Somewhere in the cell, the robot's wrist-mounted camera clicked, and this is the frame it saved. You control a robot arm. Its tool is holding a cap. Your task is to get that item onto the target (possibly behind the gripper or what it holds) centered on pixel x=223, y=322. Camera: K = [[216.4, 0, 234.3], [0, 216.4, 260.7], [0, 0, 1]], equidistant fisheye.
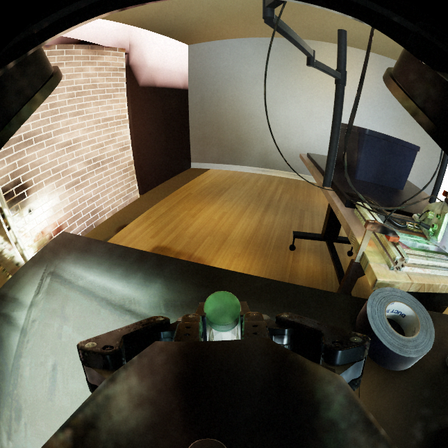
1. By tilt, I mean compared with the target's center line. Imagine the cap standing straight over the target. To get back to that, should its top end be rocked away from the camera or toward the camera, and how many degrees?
Away from the camera, 20 degrees.
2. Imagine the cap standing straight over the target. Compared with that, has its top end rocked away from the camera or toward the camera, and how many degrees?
Toward the camera, 20 degrees.
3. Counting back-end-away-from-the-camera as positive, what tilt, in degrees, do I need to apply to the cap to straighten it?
20 degrees
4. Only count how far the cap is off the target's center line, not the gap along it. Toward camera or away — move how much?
2 mm toward the camera.
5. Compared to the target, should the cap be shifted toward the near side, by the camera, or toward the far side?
Toward the near side, 2 mm.
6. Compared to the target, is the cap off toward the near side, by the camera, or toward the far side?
Toward the far side, 2 mm.
